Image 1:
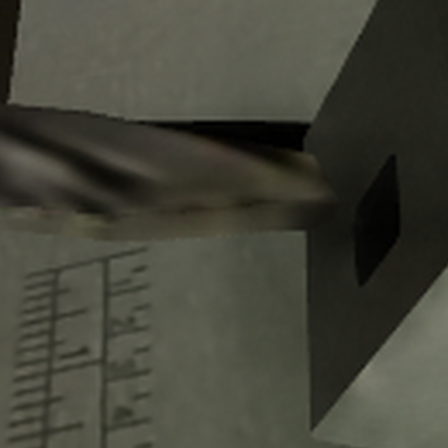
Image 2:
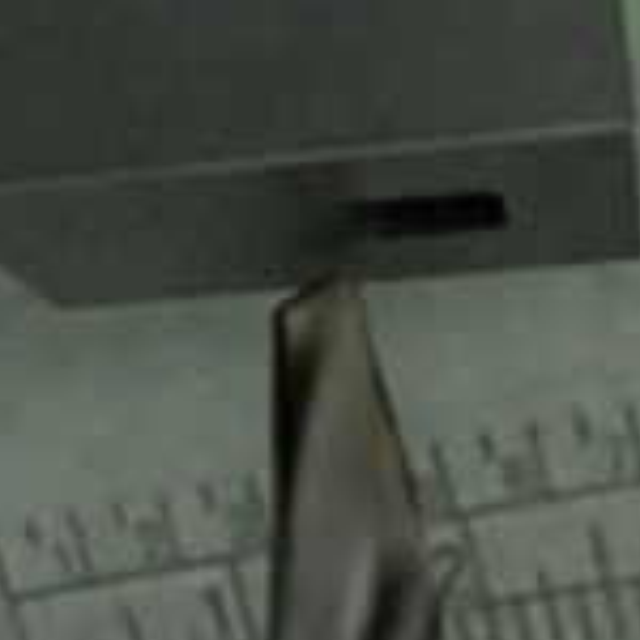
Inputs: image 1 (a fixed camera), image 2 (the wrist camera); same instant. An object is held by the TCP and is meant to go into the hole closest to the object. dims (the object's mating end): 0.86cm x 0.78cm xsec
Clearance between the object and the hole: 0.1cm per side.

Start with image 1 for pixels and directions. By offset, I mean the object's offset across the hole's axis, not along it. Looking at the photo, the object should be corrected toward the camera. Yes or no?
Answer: Yes

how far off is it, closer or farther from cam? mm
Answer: farther, 9.6 mm

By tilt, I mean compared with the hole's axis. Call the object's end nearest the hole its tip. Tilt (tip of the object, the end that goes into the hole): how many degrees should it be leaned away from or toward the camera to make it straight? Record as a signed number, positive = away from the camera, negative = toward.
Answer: 11°

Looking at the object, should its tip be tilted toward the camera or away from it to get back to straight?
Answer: away

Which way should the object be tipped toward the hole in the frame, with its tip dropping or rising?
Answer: dropping

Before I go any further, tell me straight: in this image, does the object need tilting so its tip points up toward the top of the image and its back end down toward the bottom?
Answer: No

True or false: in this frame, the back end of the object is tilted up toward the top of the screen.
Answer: False
